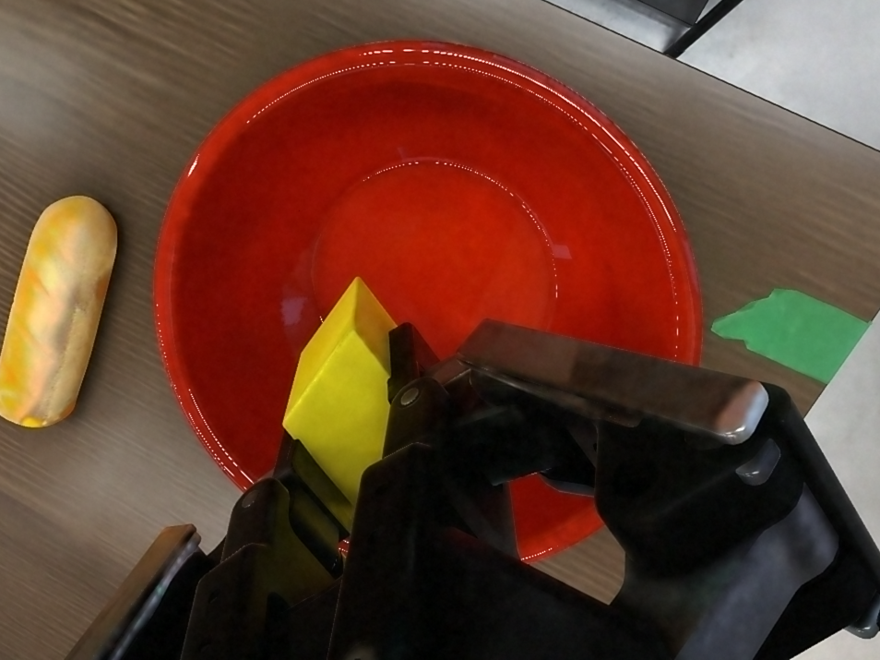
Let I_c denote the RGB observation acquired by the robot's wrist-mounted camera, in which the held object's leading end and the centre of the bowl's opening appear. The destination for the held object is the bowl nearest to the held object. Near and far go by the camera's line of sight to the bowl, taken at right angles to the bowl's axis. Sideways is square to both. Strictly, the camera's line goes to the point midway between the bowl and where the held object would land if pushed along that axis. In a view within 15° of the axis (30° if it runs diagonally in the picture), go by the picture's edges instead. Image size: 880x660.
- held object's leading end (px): (370, 367)
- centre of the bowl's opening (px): (402, 328)
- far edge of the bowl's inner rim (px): (289, 516)
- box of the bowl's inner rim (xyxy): [170, 67, 675, 560]
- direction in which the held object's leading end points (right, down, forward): [-0.01, -0.24, 0.97]
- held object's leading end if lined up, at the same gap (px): (397, 336)
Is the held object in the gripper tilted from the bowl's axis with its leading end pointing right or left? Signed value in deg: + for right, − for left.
-13
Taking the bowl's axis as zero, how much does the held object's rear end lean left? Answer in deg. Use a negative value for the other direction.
-13
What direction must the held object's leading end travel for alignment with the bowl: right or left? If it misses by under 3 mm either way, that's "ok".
ok
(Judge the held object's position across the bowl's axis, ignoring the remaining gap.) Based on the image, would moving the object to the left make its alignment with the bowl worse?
Yes
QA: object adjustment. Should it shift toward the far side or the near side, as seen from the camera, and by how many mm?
Near side, 12.1 mm
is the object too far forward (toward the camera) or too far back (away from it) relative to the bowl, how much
too far back, 12.1 mm
